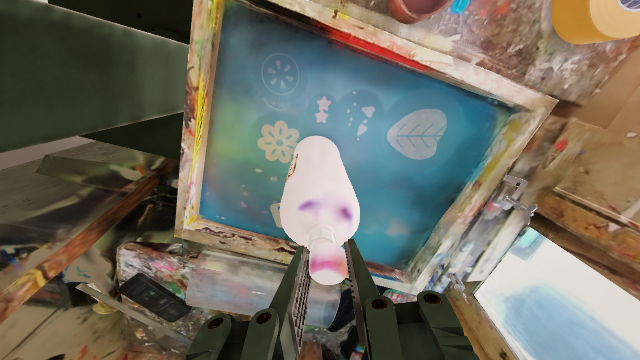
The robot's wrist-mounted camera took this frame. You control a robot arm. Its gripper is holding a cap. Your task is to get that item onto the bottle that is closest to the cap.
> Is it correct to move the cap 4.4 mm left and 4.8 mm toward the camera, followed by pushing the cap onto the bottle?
Not yet. That move goes the wrong way. Move the cap 4.4 mm left and 4.8 mm away from the camera. Then push it straight on.
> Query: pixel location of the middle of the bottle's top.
[321, 247]
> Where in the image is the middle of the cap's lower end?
[327, 256]
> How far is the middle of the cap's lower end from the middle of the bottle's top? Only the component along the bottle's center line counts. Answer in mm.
14.5 mm
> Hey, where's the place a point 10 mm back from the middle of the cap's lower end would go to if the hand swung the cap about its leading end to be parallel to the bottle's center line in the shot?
[328, 266]
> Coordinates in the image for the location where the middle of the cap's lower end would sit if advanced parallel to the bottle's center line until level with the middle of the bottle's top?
[326, 242]
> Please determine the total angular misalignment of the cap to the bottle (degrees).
2
